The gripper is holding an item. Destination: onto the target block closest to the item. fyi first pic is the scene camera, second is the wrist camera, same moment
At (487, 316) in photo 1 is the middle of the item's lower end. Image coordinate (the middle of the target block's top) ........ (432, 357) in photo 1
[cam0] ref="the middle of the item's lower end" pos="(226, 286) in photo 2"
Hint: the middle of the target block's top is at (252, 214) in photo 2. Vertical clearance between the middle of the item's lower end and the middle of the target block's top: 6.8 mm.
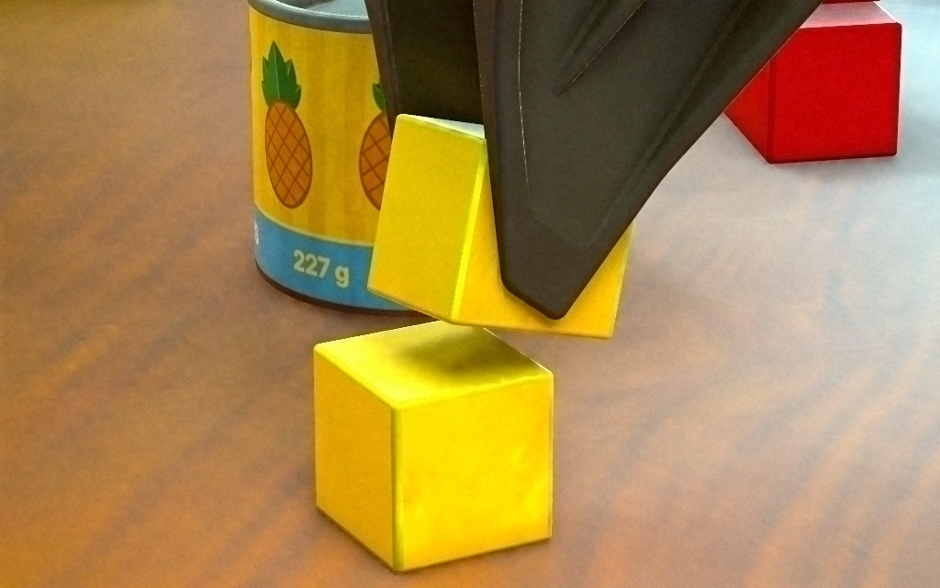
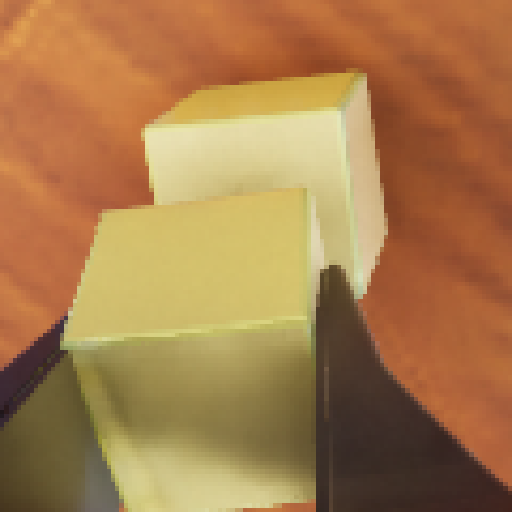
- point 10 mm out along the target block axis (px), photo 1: (431, 299)
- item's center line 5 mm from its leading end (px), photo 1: (493, 285)
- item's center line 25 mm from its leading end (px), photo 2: (213, 406)
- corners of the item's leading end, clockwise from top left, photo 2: (100, 208), (309, 179), (344, 355), (153, 377)
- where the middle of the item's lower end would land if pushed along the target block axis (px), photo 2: (237, 269)
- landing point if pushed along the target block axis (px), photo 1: (487, 355)

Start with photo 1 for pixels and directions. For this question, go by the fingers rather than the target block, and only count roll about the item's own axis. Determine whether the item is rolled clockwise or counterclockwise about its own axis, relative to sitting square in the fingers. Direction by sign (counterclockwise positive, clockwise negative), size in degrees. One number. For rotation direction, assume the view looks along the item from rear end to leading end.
2

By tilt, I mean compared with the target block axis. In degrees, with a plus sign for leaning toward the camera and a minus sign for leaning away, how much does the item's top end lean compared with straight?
-14°

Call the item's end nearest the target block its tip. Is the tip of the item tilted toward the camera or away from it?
toward

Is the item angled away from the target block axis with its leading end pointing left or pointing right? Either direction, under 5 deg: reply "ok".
left

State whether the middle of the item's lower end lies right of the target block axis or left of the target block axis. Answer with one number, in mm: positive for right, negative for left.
8.9

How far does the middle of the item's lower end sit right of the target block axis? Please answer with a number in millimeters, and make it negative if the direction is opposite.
8.9

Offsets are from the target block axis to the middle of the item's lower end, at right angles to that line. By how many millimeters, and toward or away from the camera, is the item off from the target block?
0.9 mm away from the camera.

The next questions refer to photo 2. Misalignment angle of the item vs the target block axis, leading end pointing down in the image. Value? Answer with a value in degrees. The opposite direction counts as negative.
-14

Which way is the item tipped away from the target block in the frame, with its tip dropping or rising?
rising

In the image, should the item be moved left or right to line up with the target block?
Right

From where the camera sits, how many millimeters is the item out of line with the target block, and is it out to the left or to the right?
2.1 mm, to the left
